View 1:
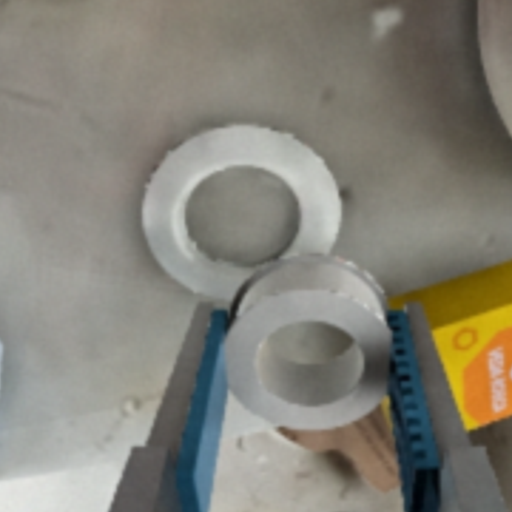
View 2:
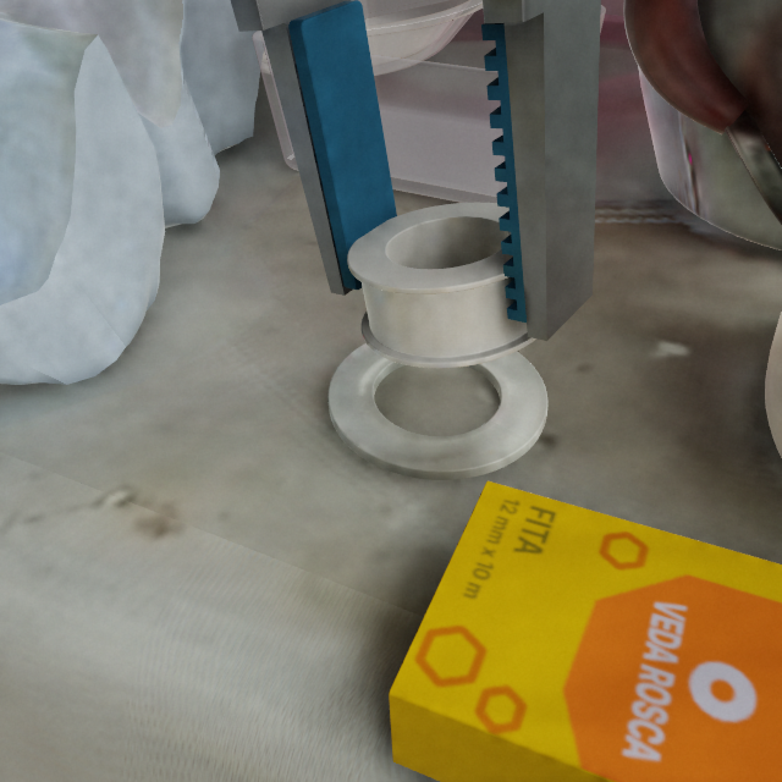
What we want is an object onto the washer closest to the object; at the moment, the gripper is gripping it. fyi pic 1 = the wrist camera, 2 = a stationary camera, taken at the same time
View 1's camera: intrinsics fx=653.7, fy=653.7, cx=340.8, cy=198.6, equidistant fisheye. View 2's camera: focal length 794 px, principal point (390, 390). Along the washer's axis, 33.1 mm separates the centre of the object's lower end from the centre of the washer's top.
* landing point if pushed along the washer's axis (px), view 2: (453, 441)
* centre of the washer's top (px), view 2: (437, 390)
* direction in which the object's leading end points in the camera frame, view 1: [-0.03, -0.38, 0.92]
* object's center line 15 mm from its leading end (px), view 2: (447, 243)
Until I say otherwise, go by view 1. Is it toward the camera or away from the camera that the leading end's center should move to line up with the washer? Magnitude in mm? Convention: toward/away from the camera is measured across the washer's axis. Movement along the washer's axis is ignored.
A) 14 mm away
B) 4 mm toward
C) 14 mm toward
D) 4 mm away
C
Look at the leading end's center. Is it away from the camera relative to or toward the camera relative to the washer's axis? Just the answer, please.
away
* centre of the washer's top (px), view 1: (242, 218)
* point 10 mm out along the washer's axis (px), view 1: (244, 235)
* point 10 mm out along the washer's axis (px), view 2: (437, 357)
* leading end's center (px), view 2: (456, 316)
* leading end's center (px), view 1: (310, 324)
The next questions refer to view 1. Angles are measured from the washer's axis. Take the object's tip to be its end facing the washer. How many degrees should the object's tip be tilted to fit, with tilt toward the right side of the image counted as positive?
-9.4°
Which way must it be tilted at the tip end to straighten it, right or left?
left
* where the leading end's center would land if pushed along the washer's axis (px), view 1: (290, 255)
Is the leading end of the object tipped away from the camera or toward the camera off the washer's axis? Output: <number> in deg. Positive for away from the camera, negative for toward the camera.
3.0
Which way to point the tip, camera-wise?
Toward the camera.
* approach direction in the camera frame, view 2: [0.03, 0.76, 0.65]
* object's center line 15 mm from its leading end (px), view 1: (309, 364)
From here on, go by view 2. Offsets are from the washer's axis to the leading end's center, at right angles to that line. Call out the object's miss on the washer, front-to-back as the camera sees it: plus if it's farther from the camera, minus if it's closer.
-17 mm
